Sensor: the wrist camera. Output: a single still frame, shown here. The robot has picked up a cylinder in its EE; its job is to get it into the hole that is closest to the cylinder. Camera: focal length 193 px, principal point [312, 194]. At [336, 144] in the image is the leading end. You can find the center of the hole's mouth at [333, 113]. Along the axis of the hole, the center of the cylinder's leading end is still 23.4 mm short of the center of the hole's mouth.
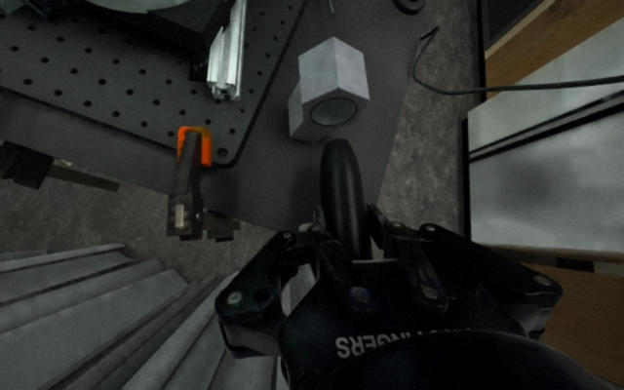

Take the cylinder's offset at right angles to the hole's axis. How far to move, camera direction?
15 mm toward the camera.

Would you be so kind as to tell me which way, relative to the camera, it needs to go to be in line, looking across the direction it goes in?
Toward the camera

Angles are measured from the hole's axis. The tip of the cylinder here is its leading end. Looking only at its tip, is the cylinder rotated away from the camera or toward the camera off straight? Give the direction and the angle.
Away from the camera, 5.8°

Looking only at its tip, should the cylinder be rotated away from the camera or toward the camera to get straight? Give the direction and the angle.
Toward the camera, 5.8°
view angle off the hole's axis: 57.9°
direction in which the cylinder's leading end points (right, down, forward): [-0.06, -0.96, 0.27]
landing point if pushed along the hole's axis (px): [334, 122]
